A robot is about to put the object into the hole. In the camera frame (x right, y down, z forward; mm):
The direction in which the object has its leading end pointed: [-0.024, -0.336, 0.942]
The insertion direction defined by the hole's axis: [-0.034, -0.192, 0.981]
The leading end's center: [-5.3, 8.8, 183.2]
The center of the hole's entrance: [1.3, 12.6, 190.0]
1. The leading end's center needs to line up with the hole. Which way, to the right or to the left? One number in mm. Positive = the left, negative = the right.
-7

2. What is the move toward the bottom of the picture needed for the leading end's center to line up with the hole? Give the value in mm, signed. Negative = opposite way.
5

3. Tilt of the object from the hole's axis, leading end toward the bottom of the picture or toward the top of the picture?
up

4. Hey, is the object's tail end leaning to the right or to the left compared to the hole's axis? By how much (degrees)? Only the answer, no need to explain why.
1° left
